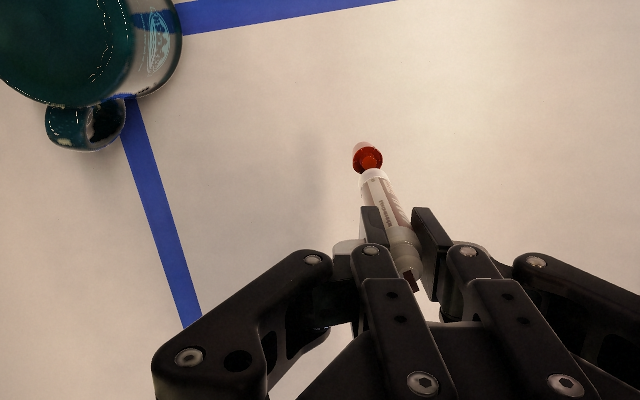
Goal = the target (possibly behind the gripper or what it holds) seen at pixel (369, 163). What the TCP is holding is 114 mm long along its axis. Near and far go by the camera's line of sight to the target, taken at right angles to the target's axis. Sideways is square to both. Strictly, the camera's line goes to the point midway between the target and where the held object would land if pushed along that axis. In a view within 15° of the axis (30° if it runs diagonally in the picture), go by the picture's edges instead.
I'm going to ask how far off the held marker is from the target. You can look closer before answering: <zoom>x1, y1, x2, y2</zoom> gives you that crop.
<zoom>320, 130, 420, 230</zoom>
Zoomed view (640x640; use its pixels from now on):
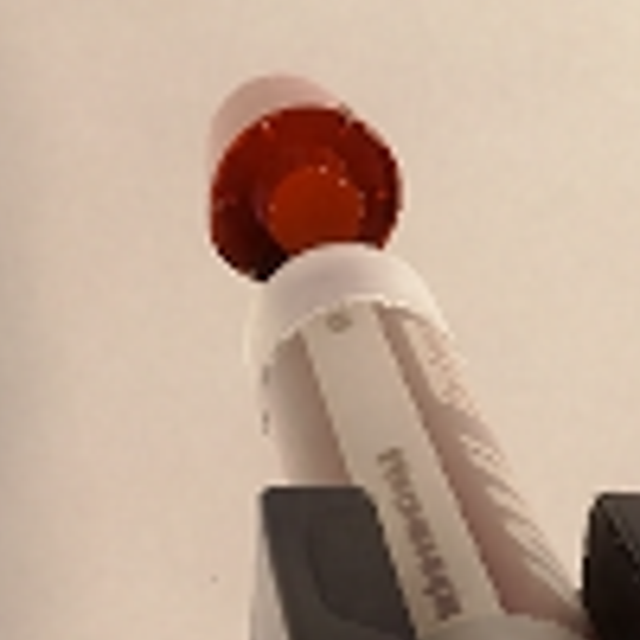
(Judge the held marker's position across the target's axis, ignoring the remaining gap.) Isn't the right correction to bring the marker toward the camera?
Yes
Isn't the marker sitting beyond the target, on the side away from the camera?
Yes
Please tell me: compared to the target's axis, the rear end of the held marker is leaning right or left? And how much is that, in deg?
Left, 1 deg
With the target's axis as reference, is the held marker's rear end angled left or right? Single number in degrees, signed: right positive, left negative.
-1
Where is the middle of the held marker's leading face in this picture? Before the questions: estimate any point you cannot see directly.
[341, 336]
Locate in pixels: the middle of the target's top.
[314, 215]
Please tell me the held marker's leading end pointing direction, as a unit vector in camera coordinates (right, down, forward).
[0.00, -0.35, 0.94]
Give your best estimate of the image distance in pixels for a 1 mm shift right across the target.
10.9
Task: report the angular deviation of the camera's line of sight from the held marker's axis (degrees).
19 deg
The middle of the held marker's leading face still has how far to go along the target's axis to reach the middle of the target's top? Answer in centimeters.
0.8 cm
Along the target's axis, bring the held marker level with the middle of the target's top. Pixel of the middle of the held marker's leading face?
[328, 309]
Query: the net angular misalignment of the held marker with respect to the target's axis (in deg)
1 deg
